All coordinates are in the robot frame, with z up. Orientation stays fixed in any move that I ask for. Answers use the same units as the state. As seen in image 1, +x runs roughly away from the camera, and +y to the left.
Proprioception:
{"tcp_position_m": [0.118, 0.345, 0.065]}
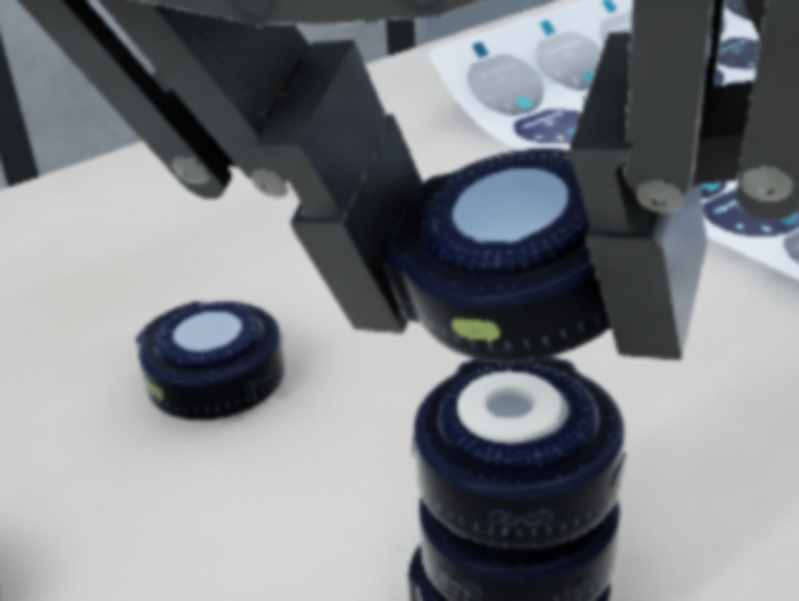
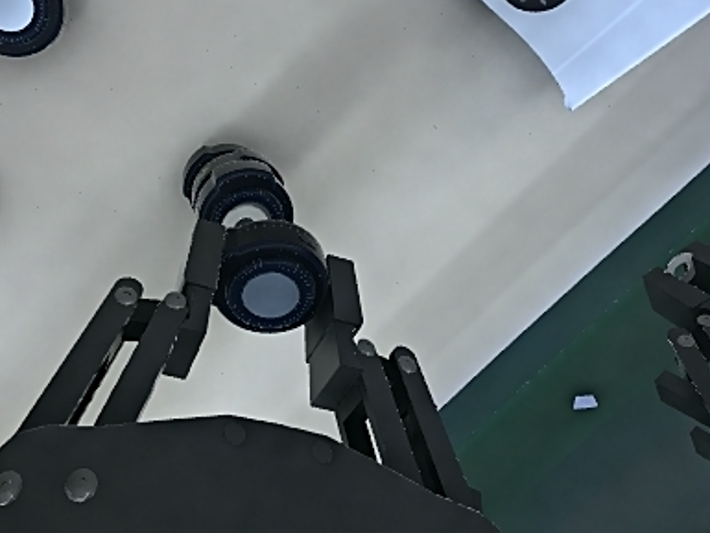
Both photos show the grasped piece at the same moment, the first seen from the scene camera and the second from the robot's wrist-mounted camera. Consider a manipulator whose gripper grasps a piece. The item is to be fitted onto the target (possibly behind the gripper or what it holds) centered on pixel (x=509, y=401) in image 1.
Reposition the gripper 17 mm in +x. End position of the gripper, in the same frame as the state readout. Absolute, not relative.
[0.135, 0.345, 0.065]
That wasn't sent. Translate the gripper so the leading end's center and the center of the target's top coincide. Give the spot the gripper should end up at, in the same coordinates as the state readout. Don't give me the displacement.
[0.119, 0.347, 0.045]
